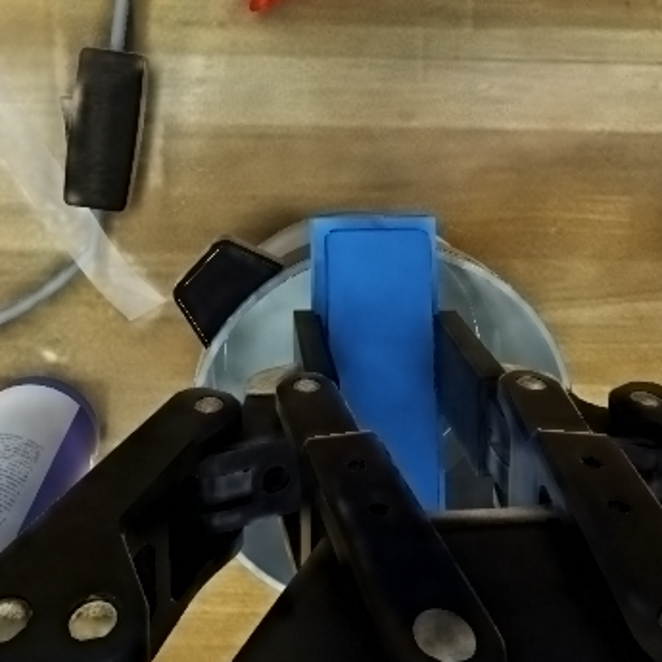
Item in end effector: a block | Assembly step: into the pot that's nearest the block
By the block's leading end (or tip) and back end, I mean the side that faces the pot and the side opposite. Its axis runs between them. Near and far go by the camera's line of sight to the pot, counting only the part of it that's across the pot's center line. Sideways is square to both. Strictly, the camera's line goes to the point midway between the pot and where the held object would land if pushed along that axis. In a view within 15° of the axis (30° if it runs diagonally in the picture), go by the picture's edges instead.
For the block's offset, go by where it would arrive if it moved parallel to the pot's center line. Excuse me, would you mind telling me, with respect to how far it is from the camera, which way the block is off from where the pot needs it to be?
Too near the camera
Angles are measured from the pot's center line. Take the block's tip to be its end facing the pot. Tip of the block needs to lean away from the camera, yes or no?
No
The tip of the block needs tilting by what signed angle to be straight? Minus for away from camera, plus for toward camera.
+10°
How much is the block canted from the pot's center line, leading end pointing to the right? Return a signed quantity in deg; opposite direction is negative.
-4
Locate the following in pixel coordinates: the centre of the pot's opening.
(381, 435)
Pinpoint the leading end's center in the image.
(372, 396)
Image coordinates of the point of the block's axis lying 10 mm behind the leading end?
(380, 410)
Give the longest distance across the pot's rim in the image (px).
375 px
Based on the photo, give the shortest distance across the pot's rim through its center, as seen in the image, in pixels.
350 px
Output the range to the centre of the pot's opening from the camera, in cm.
22.3 cm
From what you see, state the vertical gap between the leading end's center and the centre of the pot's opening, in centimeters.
2.87 cm
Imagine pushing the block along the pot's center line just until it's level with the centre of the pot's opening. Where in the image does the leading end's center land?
(353, 348)
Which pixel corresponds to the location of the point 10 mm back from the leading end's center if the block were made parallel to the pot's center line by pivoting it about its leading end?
(380, 417)
